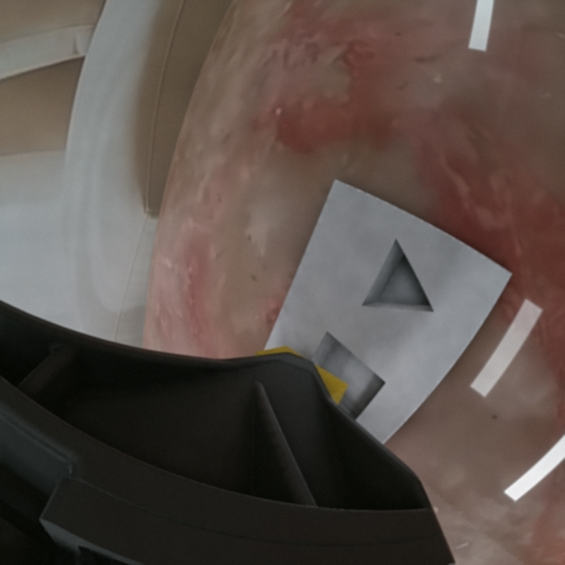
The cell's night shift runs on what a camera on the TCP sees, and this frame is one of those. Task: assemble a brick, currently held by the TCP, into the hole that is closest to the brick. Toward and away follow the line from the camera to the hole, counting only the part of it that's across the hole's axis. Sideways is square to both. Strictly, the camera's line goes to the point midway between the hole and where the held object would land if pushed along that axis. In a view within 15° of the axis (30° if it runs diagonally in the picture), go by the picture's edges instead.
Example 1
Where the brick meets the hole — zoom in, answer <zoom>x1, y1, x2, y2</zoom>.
<zoom>220, 300, 410, 490</zoom>
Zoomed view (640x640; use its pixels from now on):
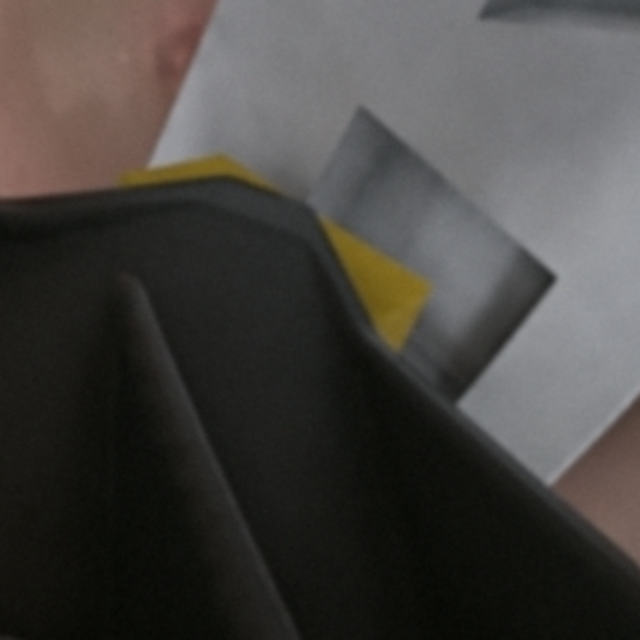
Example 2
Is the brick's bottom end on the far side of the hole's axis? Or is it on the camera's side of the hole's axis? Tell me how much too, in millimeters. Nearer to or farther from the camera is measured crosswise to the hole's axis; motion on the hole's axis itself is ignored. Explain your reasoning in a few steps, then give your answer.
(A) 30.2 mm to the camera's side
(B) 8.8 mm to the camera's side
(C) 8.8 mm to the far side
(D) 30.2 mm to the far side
Leading end at (274, 322), hole at (393, 281)
Gap along the axis ≈ 13.4 mm
Pushed straight in, it lands at (341, 289)
Its miss has a component of 50.0 px away from the camera
Scale that way ≈ 5.71 px/mm
Offset = 50.0 / 5.71 = 8.8 mm
=> C
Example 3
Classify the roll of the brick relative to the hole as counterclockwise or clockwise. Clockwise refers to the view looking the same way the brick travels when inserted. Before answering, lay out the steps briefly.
Across its leading end, its midline runs from (181, 255) to (377, 392)
Matched to the hole, that would run from (189, 239) to (366, 408)
So it's rolled about 10° counterclockwise
=> Counterclockwise
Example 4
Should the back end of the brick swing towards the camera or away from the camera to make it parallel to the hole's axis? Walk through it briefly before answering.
If it were straight, the brick would be seen about 48° from end-on
It's seen about 37° from end-on
Its back end leans 48 - 37 = 11° towards the camera, so its leading end points away from the camera
=> Away
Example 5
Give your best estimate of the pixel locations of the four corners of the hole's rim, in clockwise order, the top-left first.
(360, 102), (559, 277), (422, 444), (261, 279)
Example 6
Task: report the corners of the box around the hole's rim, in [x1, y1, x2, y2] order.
[261, 102, 559, 444]
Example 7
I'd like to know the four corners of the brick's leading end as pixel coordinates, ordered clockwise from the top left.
(221, 151), (433, 284), (325, 484), (144, 346)
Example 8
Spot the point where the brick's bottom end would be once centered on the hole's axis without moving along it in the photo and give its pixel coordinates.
(327, 316)
